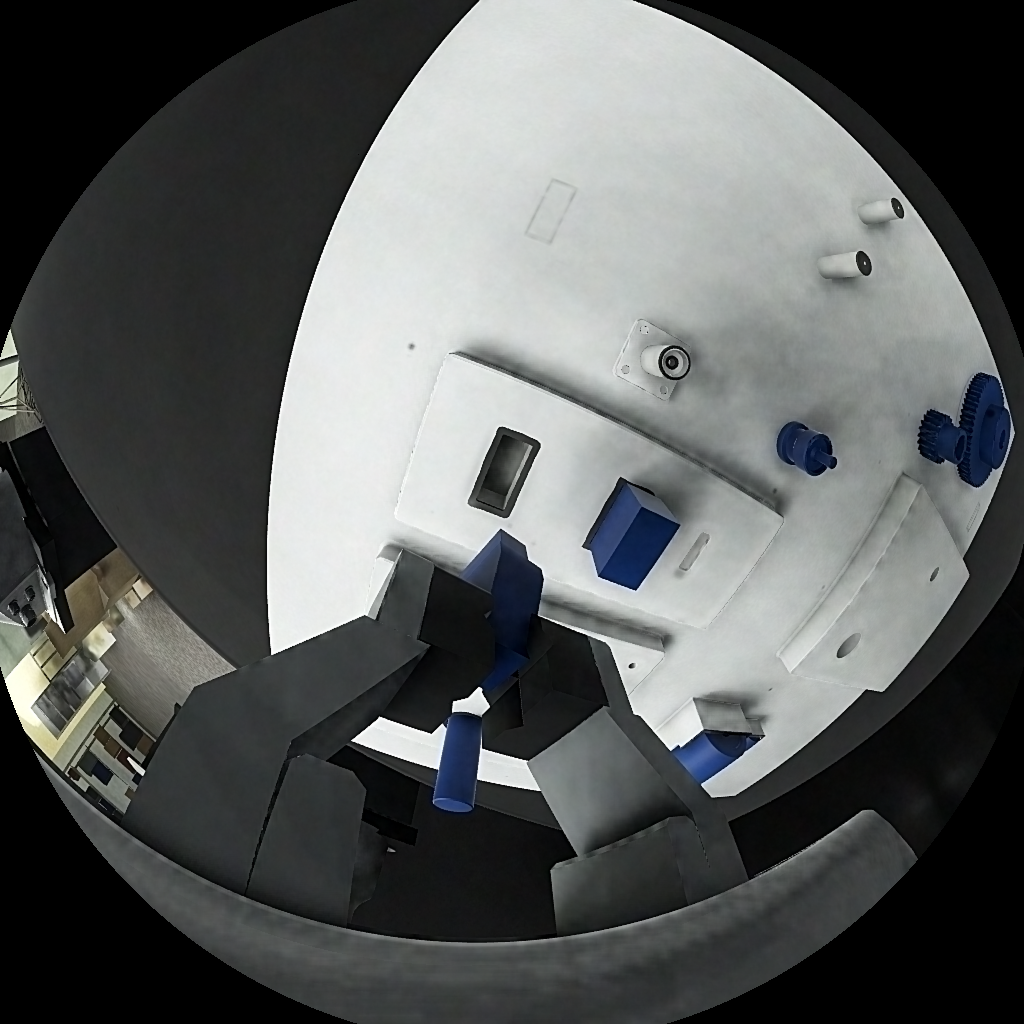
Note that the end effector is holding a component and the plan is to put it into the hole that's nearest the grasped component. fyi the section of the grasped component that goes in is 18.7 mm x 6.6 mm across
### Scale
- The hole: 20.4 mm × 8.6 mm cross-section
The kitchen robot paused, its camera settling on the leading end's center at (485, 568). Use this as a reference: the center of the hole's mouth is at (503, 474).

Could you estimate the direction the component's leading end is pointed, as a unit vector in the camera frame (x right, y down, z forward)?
[-0.06, -0.41, 0.91]

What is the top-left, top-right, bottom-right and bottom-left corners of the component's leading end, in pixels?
(500, 528), (526, 545), (471, 603), (447, 588)

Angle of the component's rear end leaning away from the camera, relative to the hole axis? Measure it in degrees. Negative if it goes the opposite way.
-2

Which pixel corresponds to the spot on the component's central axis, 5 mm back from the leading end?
(485, 582)

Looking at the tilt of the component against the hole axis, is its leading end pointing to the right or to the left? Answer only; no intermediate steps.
Left

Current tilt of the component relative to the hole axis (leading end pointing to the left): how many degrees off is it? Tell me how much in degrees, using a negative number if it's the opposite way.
6

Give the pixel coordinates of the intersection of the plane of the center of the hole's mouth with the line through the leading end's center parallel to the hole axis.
(496, 510)

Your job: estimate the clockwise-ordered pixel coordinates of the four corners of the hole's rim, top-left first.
(502, 433), (533, 446), (504, 511), (475, 500)

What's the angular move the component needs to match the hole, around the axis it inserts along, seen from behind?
17 degrees counterclockwise

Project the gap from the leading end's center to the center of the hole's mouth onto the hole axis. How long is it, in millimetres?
28.9 mm

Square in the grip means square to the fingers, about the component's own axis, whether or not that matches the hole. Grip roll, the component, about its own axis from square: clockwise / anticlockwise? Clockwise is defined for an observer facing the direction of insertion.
Clockwise

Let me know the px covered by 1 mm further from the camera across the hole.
3.5

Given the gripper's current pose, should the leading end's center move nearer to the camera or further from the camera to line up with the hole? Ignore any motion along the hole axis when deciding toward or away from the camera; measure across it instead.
Nearer

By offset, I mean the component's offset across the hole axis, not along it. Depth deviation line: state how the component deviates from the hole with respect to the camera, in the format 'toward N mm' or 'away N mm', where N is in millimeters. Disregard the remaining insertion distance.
away 10.9 mm
